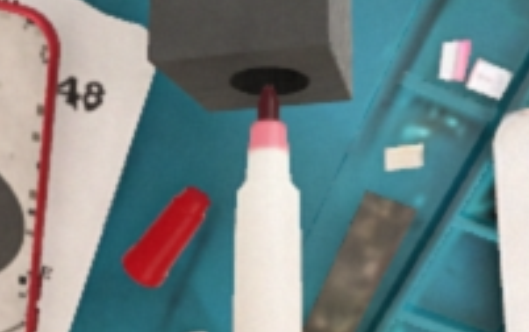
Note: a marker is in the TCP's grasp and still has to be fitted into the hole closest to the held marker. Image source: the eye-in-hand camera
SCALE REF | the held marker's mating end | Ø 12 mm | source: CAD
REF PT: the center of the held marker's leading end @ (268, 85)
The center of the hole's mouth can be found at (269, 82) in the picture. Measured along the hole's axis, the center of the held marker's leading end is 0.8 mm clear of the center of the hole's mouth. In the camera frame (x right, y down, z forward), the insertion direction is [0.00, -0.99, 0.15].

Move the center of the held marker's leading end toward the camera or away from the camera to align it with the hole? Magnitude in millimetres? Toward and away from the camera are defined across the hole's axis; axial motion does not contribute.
Away, 0.4 mm

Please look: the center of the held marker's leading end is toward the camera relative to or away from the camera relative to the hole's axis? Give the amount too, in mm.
Toward, 0.4 mm

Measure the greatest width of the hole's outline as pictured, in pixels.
82 px

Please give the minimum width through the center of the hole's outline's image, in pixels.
29 px

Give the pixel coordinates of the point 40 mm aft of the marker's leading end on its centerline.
(267, 291)

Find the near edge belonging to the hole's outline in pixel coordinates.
(269, 66)

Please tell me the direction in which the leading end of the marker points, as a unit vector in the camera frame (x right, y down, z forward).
[0.00, -0.98, 0.22]

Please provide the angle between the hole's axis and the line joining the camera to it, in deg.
70°

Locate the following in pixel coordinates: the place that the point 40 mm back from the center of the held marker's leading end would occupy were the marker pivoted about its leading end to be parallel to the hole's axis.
(267, 291)

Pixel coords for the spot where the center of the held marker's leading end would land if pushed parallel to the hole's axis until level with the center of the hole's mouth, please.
(268, 81)

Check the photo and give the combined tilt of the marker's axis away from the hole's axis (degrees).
4°
